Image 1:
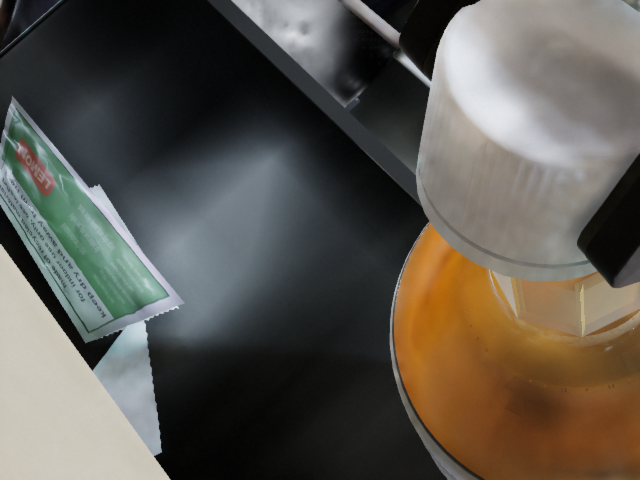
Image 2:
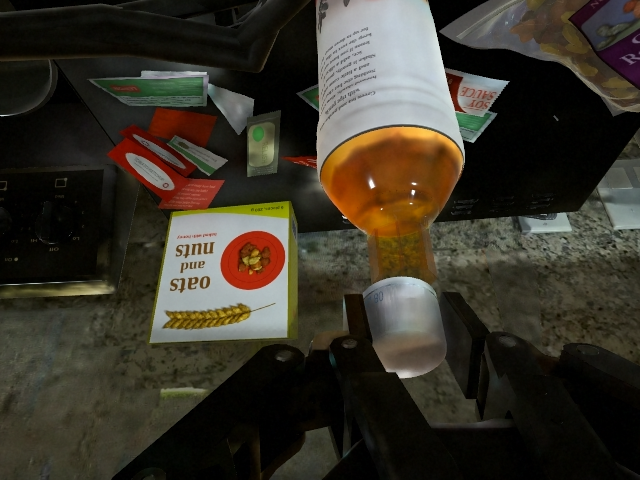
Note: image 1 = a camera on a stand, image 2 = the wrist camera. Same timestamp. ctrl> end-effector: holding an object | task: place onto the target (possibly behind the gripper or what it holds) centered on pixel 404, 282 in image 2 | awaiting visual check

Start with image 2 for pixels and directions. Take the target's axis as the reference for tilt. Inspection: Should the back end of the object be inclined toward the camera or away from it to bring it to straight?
The back end should be inclined 19° away from the camera.
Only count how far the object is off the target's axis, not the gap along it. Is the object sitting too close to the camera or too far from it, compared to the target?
Too far
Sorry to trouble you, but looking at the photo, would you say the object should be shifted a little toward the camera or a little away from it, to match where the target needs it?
toward
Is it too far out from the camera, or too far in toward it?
Too far out from the camera, 3 mm.
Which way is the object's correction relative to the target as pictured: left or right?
Right
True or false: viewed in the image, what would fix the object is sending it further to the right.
True
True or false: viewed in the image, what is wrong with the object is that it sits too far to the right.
False
